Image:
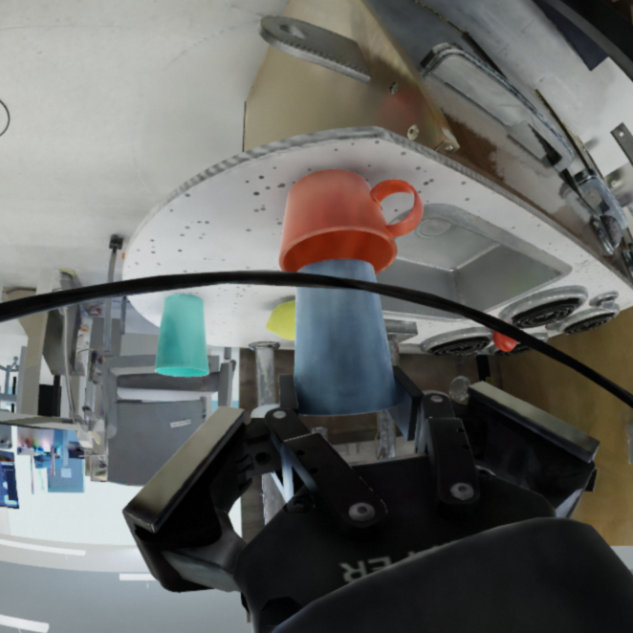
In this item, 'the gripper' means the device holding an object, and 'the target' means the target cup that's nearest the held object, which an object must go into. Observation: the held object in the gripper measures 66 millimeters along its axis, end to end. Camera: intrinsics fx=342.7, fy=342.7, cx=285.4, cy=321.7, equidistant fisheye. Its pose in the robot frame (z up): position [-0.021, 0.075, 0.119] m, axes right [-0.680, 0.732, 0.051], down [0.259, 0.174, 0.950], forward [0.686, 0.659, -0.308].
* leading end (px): (334, 270)
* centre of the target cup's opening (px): (338, 260)
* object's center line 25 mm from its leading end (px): (339, 321)
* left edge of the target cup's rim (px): (284, 267)
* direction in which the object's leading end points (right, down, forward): [-0.06, -0.99, 0.14]
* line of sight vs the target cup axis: 63°
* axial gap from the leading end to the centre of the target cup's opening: 4.9 mm
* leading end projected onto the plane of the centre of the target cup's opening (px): (333, 261)
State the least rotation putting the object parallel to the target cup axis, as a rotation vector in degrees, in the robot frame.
[7, -7, 0]
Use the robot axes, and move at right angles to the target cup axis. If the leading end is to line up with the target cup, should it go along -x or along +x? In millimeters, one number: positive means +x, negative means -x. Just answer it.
-2.2
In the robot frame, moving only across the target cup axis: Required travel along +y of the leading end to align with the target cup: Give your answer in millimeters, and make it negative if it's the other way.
+1.4
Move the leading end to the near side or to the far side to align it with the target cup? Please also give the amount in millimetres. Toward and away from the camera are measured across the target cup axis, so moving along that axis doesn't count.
0.1 mm to the near side
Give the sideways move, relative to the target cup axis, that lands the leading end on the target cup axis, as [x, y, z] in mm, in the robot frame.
[-2.2, 1.4, 0.0]
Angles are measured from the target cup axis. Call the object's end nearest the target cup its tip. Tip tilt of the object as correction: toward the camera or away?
As correction, the tip should be tilted 10° away from the camera.
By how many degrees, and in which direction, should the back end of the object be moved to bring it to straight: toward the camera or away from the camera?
10°, toward the camera
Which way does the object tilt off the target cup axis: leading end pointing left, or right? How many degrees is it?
1° right
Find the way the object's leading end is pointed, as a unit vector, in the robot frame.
[-0.11, -0.12, -0.99]
